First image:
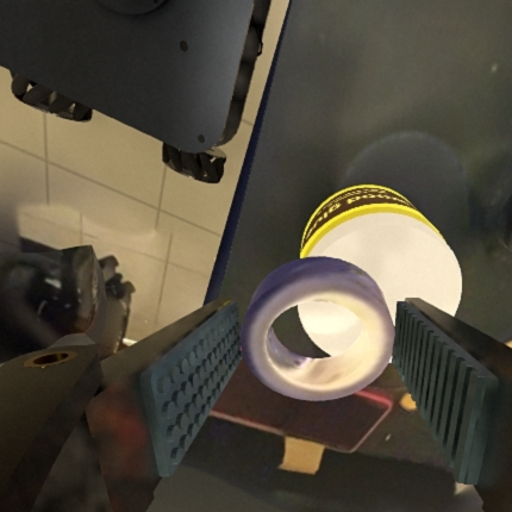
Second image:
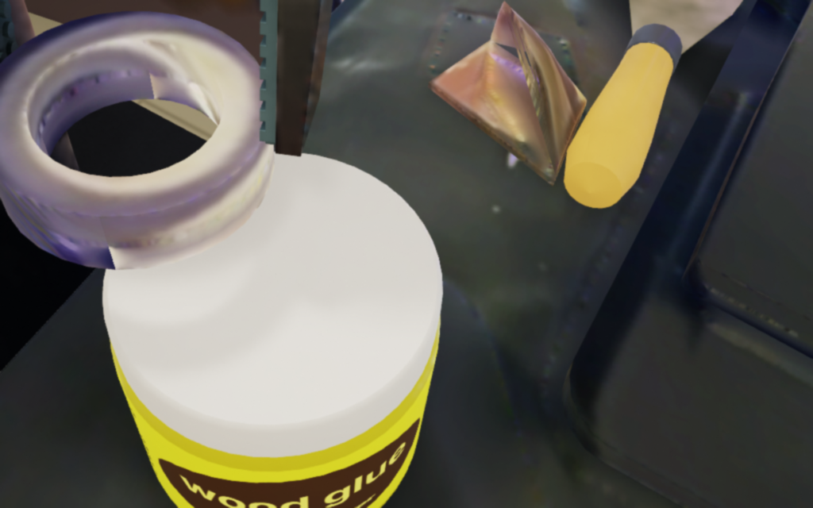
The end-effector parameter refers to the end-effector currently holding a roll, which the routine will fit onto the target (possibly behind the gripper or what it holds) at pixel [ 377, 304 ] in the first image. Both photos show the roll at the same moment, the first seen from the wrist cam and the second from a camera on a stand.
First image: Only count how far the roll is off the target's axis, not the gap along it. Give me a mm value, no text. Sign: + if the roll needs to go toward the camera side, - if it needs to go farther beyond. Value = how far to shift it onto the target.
-11.5

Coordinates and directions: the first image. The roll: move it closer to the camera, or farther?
Farther

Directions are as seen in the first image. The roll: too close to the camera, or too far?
Too close

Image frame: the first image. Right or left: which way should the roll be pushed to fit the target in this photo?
It should be pushed to the right.

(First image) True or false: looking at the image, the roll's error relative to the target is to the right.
False

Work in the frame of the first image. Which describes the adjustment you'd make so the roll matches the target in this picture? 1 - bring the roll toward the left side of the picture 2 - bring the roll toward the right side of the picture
2
